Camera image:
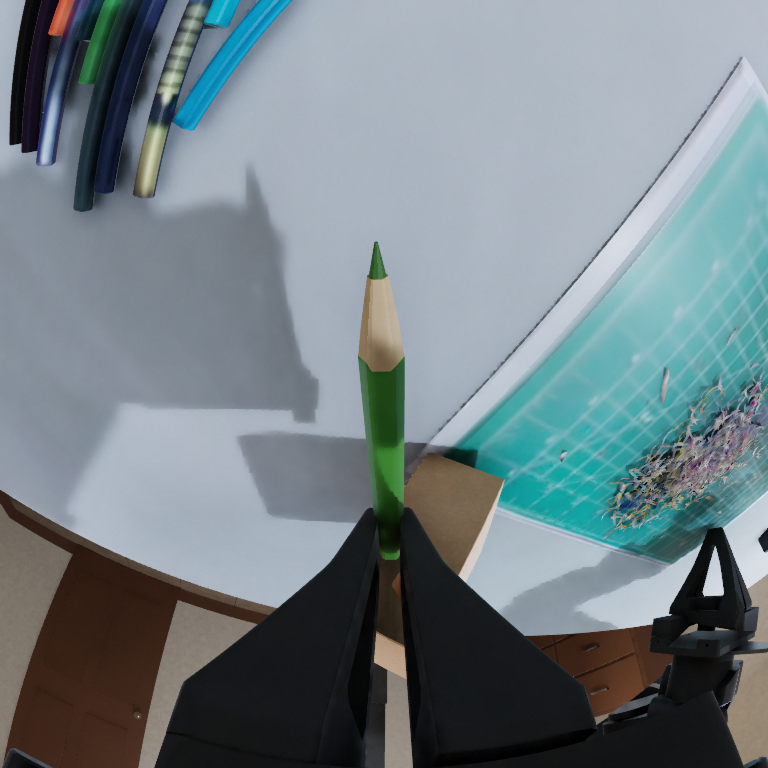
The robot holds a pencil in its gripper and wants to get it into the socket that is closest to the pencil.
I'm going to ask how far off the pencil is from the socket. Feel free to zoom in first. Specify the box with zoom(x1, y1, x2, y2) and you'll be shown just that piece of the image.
zoom(300, 460, 460, 620)
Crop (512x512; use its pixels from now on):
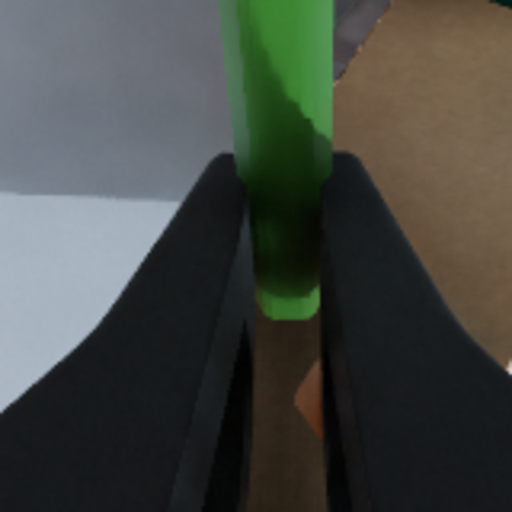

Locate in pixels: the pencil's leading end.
(289, 288)

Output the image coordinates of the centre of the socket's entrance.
(349, 397)

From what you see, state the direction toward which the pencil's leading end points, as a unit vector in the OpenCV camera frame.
[0.03, 0.76, 0.65]

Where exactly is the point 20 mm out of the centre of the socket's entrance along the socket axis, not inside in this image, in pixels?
(353, 311)

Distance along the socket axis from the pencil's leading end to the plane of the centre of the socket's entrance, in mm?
9 mm

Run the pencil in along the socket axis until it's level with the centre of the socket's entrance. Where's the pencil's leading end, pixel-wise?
(291, 328)

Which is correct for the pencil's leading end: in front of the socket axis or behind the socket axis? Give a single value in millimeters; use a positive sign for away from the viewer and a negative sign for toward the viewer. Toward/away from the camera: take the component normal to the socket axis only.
+8

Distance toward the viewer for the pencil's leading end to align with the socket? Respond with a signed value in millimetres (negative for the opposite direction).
+8

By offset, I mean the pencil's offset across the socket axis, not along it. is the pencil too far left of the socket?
yes

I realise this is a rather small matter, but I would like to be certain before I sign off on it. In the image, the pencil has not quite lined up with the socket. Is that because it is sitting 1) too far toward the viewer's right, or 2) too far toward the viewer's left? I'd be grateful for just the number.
2

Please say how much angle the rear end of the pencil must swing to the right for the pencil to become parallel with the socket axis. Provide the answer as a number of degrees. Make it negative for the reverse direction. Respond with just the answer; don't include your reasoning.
0

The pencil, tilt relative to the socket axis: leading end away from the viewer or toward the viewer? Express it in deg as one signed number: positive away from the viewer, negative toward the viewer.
+4

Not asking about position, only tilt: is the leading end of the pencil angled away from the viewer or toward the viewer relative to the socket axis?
Away

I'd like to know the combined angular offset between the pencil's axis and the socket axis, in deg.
4
